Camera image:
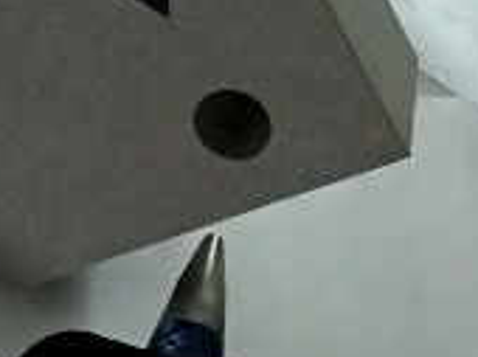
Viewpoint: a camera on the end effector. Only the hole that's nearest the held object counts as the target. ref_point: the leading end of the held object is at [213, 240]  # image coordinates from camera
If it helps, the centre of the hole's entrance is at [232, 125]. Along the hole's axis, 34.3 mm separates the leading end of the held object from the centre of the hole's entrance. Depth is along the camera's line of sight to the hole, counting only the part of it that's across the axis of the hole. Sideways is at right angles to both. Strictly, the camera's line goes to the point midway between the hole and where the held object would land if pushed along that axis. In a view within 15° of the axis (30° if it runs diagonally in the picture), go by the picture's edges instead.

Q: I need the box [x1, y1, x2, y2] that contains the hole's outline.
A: [193, 89, 271, 160]
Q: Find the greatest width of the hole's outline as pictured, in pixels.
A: 80
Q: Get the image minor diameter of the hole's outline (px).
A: 67
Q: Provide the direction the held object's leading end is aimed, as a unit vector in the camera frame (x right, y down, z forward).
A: [0.15, -0.54, 0.82]
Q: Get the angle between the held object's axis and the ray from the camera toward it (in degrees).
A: 48.7
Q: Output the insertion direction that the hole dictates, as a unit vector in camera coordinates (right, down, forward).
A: [0.22, -0.39, 0.89]
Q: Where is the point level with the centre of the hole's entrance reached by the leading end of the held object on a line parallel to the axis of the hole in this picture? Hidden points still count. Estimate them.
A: [270, 104]
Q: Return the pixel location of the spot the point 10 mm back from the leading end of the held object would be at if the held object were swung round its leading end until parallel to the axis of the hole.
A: [189, 298]
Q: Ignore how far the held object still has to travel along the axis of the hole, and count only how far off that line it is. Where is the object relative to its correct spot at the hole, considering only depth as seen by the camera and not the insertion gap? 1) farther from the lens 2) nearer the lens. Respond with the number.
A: 2
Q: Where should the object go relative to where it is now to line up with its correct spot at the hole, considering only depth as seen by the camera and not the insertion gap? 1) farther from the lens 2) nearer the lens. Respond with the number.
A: 1
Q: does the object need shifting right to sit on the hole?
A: no
